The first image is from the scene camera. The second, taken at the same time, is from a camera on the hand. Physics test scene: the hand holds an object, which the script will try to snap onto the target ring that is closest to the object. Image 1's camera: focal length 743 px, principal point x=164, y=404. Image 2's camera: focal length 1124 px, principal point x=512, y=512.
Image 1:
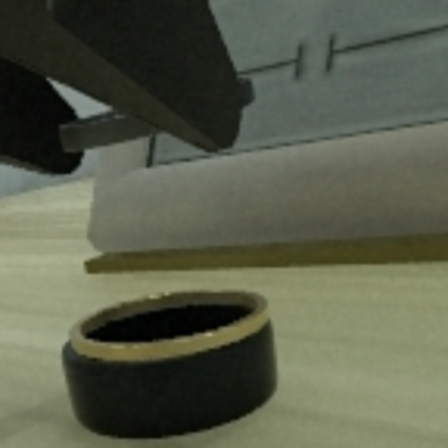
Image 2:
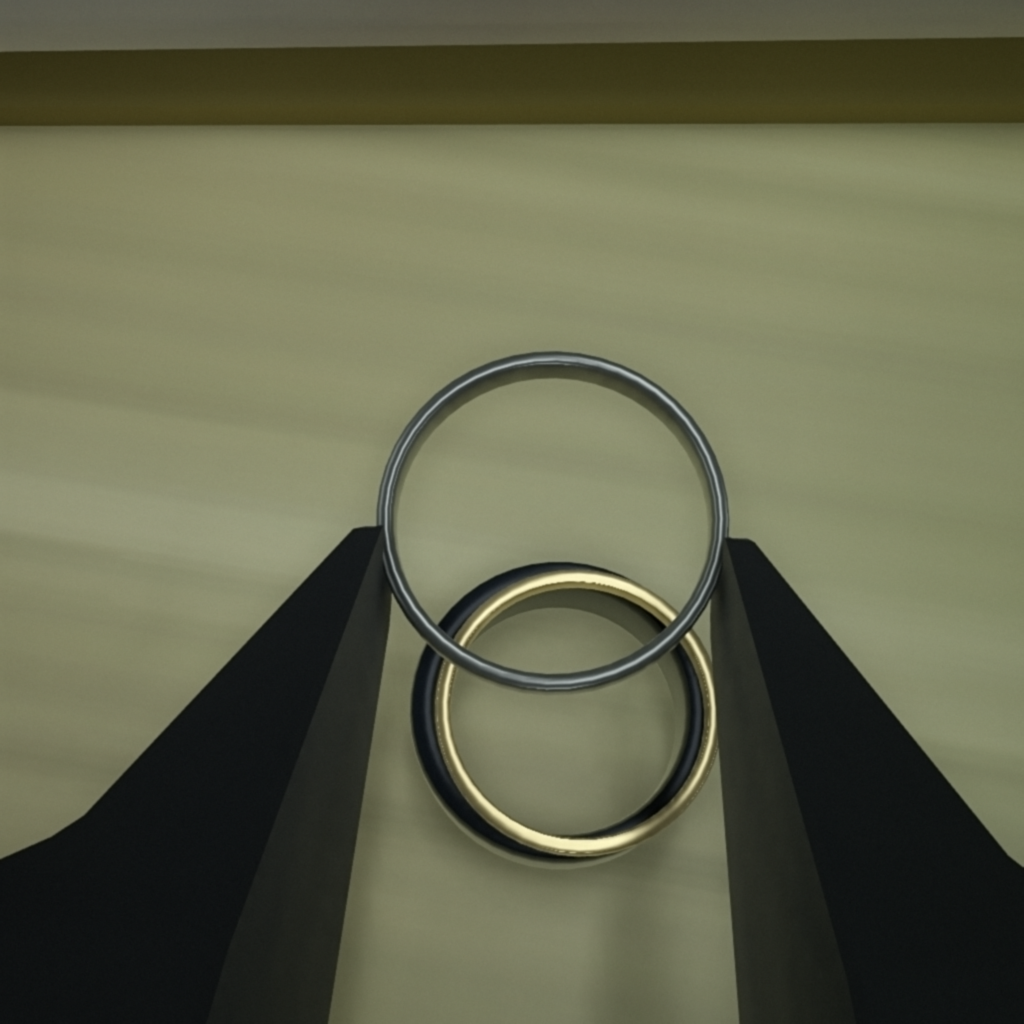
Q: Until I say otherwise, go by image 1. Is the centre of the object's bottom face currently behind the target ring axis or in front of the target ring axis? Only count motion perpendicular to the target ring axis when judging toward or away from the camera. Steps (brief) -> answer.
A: Lower end at x=158, y=125, target ring at x=167, y=312
Gap along the axis ≈ 18.5 mm
Pushed straight on, it lands at x=185, y=294
Its miss has a component of 15.3 px away from the viewer
Scale that way ≈ 2.08 px/mm
Offset = 15.3 / 2.08 = 7.4 mm
=> behind
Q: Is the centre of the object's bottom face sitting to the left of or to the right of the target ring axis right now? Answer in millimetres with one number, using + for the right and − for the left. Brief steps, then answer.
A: Lower end at x=158, y=125, target ring at x=167, y=312
Gap along the axis ≈ 18.5 mm
Pushed straight on, it lands at x=185, y=294
Its miss has a component of 20.7 px to the right
Scale that way ≈ 9.0 px/mm
Offset = 20.7 / 9.0 = 2.3 mm
=> 2.3
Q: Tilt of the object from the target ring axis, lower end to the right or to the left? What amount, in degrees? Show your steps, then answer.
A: Lower end at x=158, y=125
10 mm back along its center line: x=135, y=23
If it were straight, that would be at x=142, y=22
The difference has a component of 7.5 px to the left
At about 9.83 px/mm, that's 7.5 / 9.83 = 0.8 mm
Its upper end leans asin(0.8 / 10) = 5° that way, so its lower end points to the right
=> 5° right
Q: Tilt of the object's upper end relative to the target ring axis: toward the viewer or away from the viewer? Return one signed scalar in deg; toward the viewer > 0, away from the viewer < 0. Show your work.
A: If it were straight, the object would be seen about 90° from end-on
It's seen about 86° from end-on
Its upper end leans 90 - 86 = 4° toward the viewer, so its lower end points away from the viewer
=> 4
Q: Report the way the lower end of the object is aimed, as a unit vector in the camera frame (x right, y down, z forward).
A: [0.24, 0.88, 0.41]
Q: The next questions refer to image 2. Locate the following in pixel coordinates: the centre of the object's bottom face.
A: x=551, y=523
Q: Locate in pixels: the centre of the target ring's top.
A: x=578, y=704
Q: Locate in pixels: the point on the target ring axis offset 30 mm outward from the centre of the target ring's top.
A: x=610, y=580
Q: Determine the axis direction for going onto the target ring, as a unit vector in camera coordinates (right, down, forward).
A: [0.00, 0.36, 0.93]
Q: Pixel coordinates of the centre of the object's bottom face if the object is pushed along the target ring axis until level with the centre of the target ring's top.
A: x=544, y=609
